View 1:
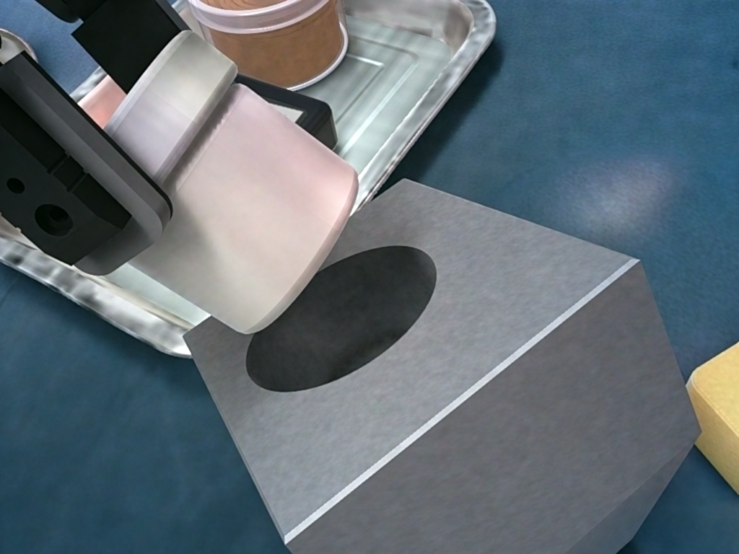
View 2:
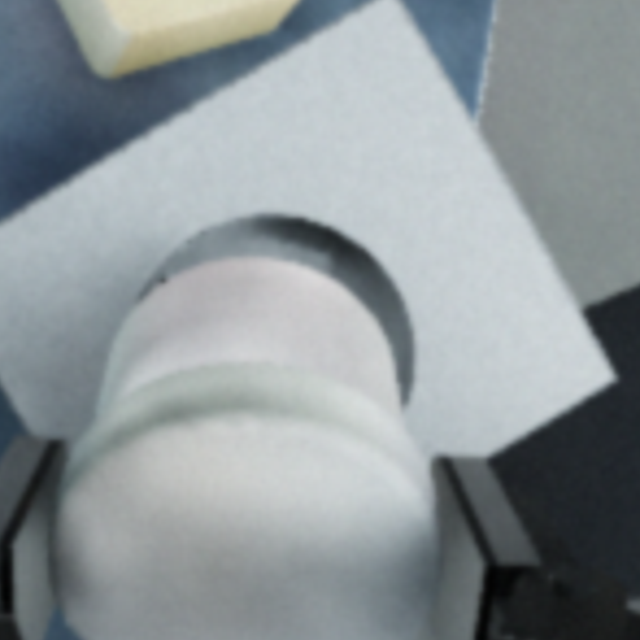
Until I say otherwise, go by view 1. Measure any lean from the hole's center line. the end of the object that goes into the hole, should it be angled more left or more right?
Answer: left
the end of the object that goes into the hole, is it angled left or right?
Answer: right
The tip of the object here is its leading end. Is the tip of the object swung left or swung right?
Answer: It's swung right.
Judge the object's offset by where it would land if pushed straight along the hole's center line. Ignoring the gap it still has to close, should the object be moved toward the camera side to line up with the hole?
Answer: Yes
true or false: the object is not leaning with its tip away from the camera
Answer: true
